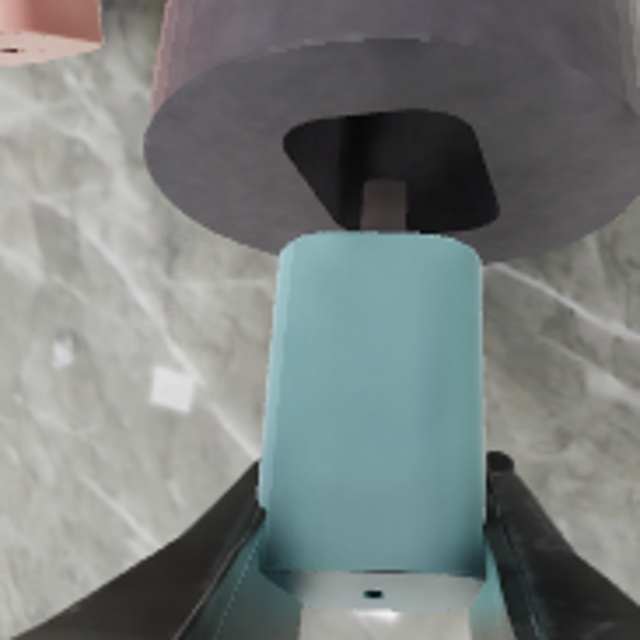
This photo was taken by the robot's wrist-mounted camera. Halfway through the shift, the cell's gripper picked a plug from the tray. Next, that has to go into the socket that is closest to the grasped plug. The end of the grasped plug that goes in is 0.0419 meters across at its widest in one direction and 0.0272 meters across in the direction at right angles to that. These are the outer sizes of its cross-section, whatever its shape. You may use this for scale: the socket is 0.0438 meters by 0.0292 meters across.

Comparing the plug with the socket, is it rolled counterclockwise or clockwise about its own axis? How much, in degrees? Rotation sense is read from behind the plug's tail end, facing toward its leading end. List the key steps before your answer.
Across its leading end, its midline runs from (365, 202) to (407, 203)
Matched to the socket, that would run from (366, 204) to (406, 200)
So it's rolled about 13° clockwise
Final answer: clockwise, 13°

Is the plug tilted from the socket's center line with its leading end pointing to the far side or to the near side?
far side

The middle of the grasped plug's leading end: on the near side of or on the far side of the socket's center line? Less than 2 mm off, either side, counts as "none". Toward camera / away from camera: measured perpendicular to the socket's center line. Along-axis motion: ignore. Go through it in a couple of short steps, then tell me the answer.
Leading end at (386, 202), socket at (398, 181)
Gap along the axis ≈ 6.5 mm
Pushed straight in, it lands at (387, 164)
Its miss has a component of 16.5 px to the near side
Scale that way ≈ 2.85 px/mm
Offset = 16.5 / 2.85 = 5.8 mm
Final answer: near side

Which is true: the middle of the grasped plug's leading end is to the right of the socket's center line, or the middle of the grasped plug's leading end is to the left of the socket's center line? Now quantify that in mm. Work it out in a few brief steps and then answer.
Leading end at (386, 202), socket at (398, 181)
Gap along the axis ≈ 6.5 mm
Pushed straight in, it lands at (387, 164)
Its miss has a component of 11.5 px left
Scale that way ≈ 6.36 px/mm
Offset = 11.5 / 6.36 = 1.8 mm
Final answer: left, 1.8 mm

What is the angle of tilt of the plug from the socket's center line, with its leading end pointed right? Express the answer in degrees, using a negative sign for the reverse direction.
1

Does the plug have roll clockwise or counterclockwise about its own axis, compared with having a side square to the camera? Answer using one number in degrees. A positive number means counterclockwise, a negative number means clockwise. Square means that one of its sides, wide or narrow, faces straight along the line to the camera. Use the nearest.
2

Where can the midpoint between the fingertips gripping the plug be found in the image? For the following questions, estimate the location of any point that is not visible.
(377, 424)

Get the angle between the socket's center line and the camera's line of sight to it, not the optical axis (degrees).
64°

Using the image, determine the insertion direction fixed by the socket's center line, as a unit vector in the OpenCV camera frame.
[0.00, -0.95, 0.31]

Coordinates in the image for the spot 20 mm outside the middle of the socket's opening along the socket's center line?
(396, 299)

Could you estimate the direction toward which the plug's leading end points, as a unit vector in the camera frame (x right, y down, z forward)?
[0.01, -0.92, 0.39]

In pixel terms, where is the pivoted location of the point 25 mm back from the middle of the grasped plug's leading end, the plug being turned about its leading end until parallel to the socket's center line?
(382, 361)

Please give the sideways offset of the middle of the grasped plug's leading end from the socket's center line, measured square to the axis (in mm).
6.0 mm
